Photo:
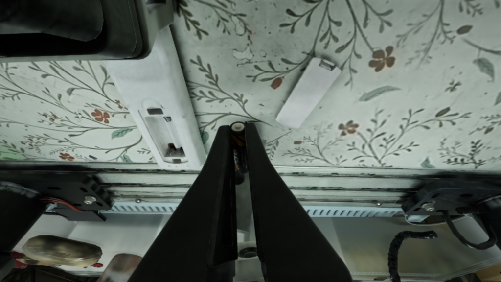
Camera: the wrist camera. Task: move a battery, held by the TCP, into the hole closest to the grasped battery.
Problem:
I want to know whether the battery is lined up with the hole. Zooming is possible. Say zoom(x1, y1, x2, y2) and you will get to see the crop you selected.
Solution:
zoom(200, 130, 300, 230)
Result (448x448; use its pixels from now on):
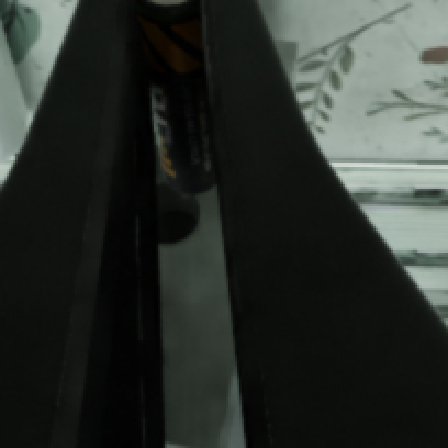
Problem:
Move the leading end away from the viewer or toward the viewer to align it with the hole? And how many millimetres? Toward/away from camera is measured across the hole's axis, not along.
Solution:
Toward, 2.4 mm
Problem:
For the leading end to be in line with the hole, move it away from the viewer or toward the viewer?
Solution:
Toward
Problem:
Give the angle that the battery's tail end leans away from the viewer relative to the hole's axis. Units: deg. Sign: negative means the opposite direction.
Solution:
+8
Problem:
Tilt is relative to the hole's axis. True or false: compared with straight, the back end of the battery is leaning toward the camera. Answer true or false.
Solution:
false
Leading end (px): [193, 171]
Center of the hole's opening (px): [167, 212]
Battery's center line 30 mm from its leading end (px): [178, 53]
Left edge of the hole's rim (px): [135, 220]
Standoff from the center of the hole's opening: 9.2 mm
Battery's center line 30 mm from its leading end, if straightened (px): [178, 79]
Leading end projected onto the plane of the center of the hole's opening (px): [196, 193]
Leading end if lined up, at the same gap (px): [162, 191]
